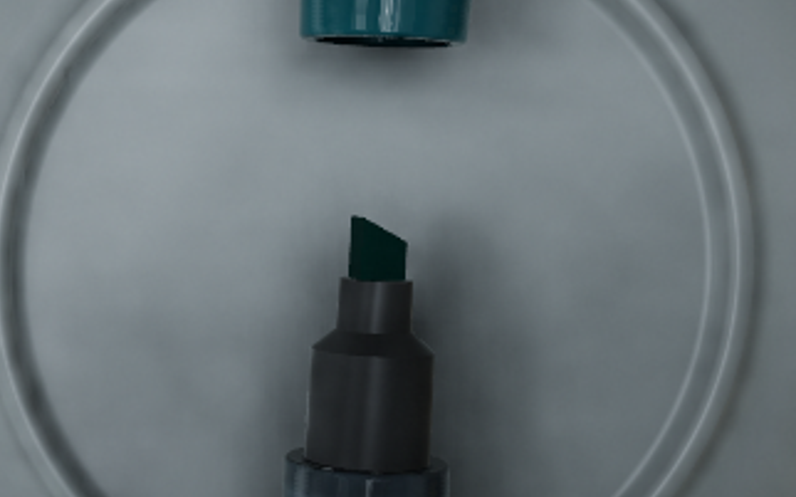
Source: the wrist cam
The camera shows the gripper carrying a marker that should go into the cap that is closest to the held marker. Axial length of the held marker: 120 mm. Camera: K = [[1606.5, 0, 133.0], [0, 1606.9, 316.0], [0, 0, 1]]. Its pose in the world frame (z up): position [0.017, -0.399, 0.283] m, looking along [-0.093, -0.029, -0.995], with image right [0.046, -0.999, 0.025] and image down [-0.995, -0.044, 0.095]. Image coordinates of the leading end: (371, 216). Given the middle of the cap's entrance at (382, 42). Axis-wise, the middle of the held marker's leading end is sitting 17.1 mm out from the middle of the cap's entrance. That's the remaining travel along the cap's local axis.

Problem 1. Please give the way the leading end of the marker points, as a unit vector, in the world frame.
[1.00, 0.01, 0.01]

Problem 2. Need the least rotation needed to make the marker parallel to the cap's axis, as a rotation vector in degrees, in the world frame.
[0, 0, 0]

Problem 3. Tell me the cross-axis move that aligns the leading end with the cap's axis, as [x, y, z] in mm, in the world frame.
[0.0, -0.3, -2.0]

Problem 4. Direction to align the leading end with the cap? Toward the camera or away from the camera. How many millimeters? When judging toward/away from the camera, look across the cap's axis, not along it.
Can't tell exactly from this view: somewhere between 4.0 mm toward and 12.0 mm away. A closer look or another angle would help.

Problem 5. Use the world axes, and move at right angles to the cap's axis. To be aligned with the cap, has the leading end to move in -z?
Yes

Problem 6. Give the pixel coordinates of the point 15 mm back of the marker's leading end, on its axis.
(363, 367)

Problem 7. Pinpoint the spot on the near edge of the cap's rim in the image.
(382, 37)

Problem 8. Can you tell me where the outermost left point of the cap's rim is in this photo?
(312, 39)

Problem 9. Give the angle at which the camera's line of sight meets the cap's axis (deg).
86

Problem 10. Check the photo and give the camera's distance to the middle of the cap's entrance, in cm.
16.2 cm

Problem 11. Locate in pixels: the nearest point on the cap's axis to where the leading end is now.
(371, 215)

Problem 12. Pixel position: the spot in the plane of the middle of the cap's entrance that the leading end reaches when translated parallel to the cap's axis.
(383, 40)

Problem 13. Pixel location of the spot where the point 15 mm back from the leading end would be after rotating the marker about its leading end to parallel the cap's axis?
(362, 367)
